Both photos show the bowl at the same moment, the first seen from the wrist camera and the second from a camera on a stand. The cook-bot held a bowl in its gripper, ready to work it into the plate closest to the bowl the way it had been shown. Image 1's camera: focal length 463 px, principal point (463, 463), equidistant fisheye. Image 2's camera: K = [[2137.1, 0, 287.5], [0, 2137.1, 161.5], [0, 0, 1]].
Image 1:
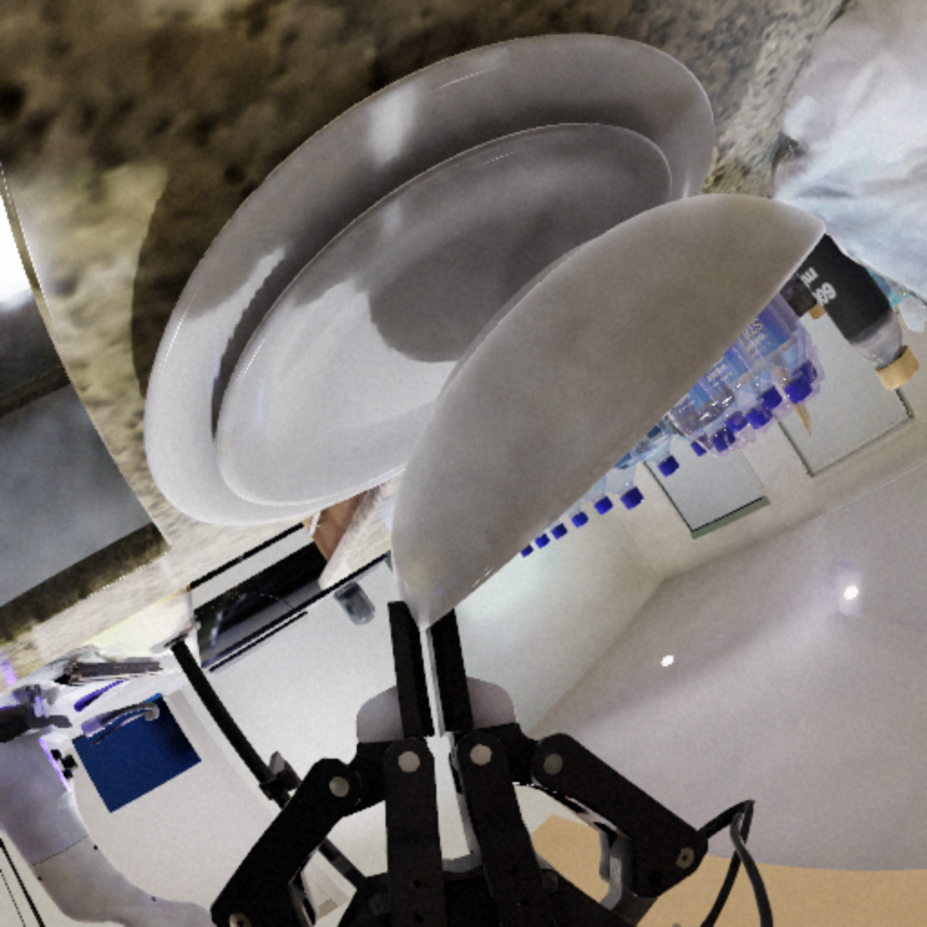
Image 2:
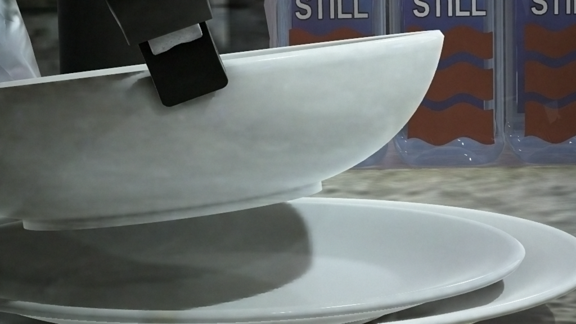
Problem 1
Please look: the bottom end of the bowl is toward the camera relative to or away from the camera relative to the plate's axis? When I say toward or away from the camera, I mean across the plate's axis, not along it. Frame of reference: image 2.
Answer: away
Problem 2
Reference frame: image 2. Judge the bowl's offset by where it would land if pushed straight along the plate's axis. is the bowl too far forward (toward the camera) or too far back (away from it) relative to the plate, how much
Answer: too far back, 15.3 mm
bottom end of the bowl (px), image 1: (536, 345)
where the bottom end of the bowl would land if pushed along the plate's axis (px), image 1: (516, 321)
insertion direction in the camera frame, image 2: [0.02, 0.99, 0.14]
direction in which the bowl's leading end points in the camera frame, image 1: [-0.66, -0.72, 0.20]
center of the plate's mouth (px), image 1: (473, 356)
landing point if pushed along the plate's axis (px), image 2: (174, 242)
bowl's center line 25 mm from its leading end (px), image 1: (581, 389)
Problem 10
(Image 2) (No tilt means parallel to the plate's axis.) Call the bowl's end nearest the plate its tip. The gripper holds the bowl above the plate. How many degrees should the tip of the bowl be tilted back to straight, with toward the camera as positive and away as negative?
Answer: -4.6°
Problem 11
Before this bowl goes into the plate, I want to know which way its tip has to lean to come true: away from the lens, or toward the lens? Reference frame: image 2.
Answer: Away from the lens
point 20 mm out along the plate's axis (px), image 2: (219, 193)
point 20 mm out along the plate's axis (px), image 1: (503, 394)
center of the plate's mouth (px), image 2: (220, 249)
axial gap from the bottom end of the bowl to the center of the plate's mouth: 13.0 mm
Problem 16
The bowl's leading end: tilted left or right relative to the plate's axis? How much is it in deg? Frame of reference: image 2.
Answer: right, 5.7 degrees
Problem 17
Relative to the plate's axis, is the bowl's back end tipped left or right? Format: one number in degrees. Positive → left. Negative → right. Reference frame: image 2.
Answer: +5.7
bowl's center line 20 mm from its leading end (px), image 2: (166, 152)
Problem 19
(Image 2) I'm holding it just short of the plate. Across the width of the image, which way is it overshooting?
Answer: To the left.
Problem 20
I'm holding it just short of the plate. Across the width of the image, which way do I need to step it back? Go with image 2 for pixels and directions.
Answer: To the right.
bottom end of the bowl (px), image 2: (173, 207)
